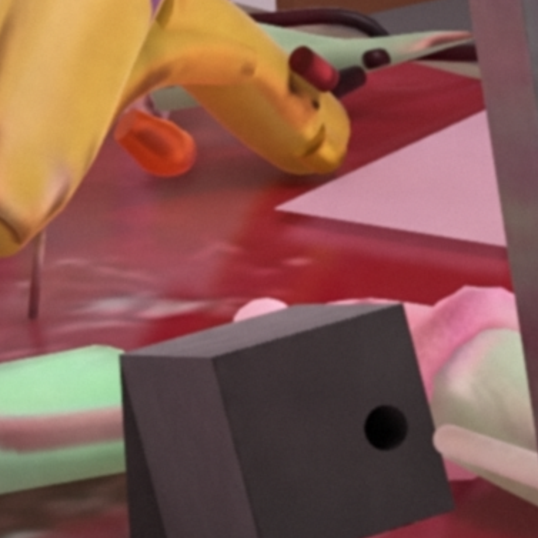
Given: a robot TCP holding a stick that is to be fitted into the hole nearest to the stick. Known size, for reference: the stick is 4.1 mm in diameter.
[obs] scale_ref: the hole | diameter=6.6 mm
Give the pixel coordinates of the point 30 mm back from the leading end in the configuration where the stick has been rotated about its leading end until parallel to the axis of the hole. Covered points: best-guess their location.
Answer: (529,446)

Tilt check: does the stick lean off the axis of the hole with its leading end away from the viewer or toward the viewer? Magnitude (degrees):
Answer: Away, 5°

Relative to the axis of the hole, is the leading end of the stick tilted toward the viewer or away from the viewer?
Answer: Away

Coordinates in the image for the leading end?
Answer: (447,439)

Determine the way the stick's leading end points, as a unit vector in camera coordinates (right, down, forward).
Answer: [-0.35, -0.05, 0.94]

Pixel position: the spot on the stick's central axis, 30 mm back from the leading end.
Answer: (510,461)

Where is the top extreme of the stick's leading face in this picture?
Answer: (448,424)

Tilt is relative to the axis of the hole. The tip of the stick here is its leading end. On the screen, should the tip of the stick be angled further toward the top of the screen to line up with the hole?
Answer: No

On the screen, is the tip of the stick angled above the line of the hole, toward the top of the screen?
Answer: Yes

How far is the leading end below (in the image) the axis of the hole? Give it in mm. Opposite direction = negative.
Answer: 0.8

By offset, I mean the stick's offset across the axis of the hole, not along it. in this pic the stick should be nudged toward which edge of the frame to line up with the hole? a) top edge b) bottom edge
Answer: a

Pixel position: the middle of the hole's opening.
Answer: (386,427)

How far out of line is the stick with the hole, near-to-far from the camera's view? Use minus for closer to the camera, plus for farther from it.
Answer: +1.8 mm

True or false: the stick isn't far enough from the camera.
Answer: False

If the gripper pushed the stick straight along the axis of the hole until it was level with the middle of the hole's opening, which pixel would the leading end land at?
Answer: (397,434)

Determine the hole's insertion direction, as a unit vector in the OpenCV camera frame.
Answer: [-0.43, 0.01, 0.90]
